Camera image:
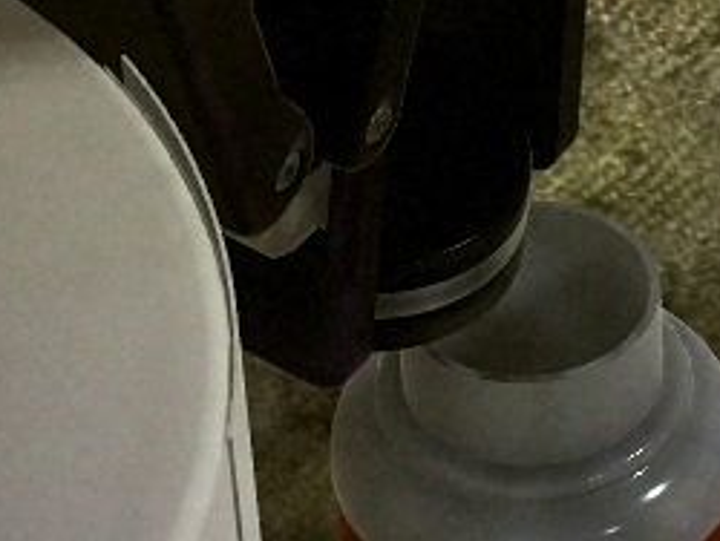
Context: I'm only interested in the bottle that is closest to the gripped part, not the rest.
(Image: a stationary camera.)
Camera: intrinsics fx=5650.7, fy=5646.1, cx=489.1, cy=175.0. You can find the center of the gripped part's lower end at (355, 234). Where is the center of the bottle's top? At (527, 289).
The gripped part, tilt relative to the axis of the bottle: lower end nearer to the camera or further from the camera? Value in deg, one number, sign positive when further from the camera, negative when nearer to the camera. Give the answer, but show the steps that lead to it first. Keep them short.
If it were straight, the gripped part would be seen about 47° from end-on
It's seen about 46° from end-on
Its upper end leans 47 - 46 = 1° nearer to the camera, so its lower end points further from the camera
=> 1
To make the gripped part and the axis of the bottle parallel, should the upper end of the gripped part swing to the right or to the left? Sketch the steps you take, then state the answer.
Lower end at (355, 234)
10 mm back along its center line: (359, 173)
If it were straight, that would be at (349, 171)
The difference has a component of 9.5 px to the right
At about 8.59 px/mm, that's 9.5 / 8.59 = 1.1 mm
Its upper end leans asin(1.1 / 10) = 6° that way, so its lower end points to the left
=> left
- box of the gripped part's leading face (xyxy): [185, 118, 523, 355]
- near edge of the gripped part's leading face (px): (362, 356)
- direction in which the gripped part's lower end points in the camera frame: [-0.06, 0.72, 0.69]
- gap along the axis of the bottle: 11.1 mm
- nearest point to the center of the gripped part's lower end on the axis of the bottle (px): (523, 221)
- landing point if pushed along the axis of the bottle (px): (361, 302)
